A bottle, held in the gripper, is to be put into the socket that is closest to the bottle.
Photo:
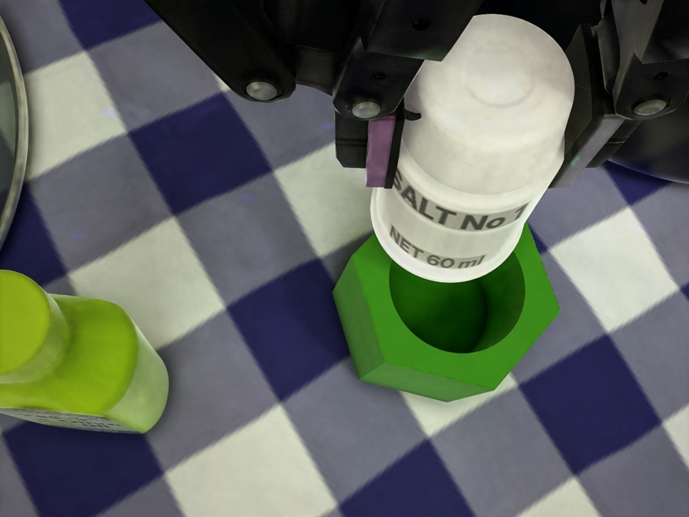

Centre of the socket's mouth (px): x=457, y=283
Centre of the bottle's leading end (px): x=446, y=209
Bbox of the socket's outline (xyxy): [389, 216, 524, 353]
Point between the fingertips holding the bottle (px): x=462, y=155
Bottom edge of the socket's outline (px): x=461, y=353
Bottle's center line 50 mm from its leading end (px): x=479, y=124
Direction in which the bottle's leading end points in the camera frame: [0.00, 0.30, 0.95]
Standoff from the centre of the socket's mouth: 24 mm
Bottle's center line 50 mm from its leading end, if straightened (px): x=510, y=131
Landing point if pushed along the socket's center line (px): x=425, y=235
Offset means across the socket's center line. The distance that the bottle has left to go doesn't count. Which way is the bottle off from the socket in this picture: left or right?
left
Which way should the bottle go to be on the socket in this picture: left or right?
right
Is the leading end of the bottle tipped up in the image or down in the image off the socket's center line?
Down
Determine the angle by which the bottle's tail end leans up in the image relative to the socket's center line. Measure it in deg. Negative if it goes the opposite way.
2
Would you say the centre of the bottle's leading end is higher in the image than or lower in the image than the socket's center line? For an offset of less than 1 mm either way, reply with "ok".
Higher
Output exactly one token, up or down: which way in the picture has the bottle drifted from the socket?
up
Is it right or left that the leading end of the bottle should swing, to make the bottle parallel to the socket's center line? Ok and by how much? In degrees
Left, 8°
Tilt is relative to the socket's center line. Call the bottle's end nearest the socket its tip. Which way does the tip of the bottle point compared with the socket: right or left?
Right
